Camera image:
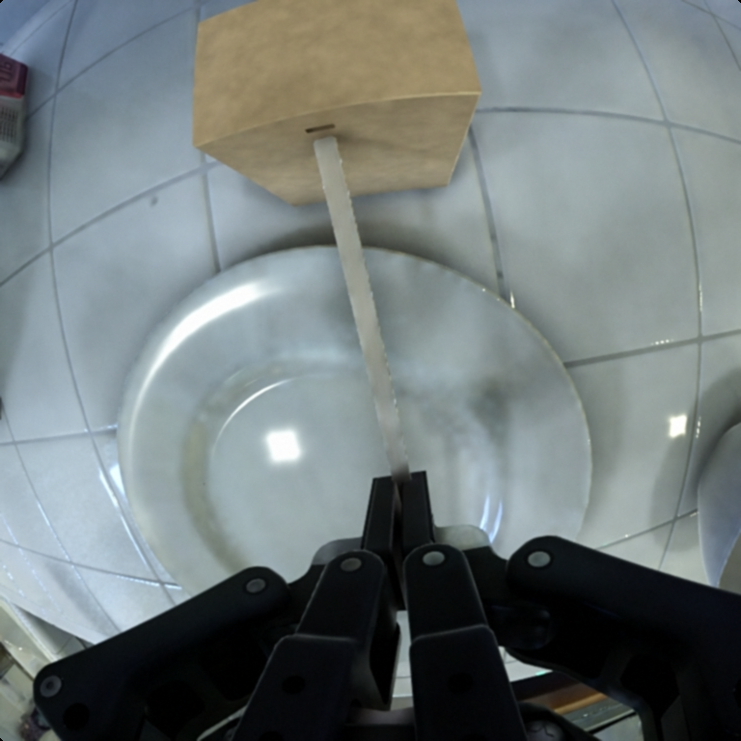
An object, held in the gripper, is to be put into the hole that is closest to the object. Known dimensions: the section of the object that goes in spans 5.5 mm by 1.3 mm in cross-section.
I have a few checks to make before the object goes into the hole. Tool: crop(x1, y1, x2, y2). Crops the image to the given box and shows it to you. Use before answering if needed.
crop(240, 100, 390, 250)
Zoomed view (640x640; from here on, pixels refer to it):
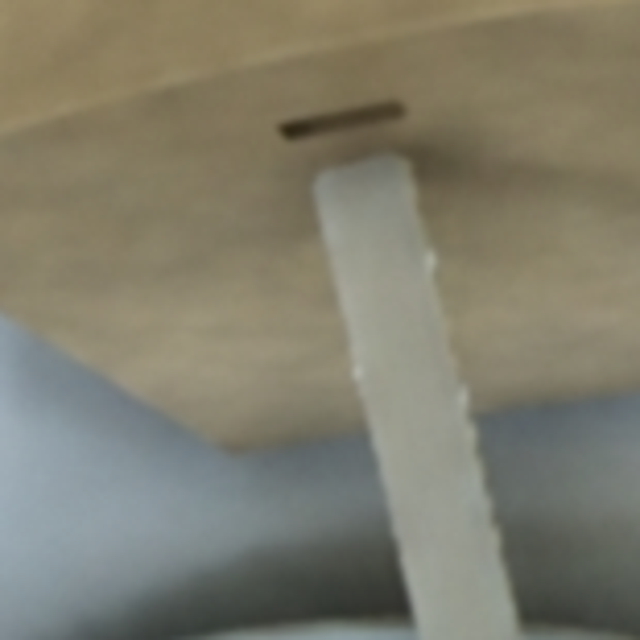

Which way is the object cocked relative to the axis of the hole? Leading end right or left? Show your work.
Leading end at x=359, y=165
20 mm back along its center line: x=437, y=509
If it were straight, that would be at x=396, y=509
The difference has a component of 41.6 px right
At about 19.3 px/mm, that's 41.6 / 19.3 = 2.2 mm
Its rear end leans asin(2.2 / 20) = 6° that way, so its leading end points left
Final answer: Left

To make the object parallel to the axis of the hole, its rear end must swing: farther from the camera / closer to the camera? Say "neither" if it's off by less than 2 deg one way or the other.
Closer

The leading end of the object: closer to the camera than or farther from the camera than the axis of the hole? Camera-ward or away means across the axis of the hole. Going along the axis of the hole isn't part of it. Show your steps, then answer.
Leading end at x=359, y=165, hole at x=342, y=120
Gap along the axis ≈ 0.8 mm
Pushed straight in, it lands at x=358, y=152
Its miss has a component of 33.8 px farther from the camera
Scale that way ≈ 7.85 px/mm
Offset = 33.8 / 7.85 = 4.3 mm
Final answer: Farther

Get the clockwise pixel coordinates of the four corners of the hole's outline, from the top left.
x=275, y=125, x=400, y=99, x=409, y=117, x=287, y=141

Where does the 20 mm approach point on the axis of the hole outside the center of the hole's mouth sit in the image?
x=380, y=478

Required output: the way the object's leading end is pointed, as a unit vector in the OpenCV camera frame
[-0.21, -0.92, -0.32]
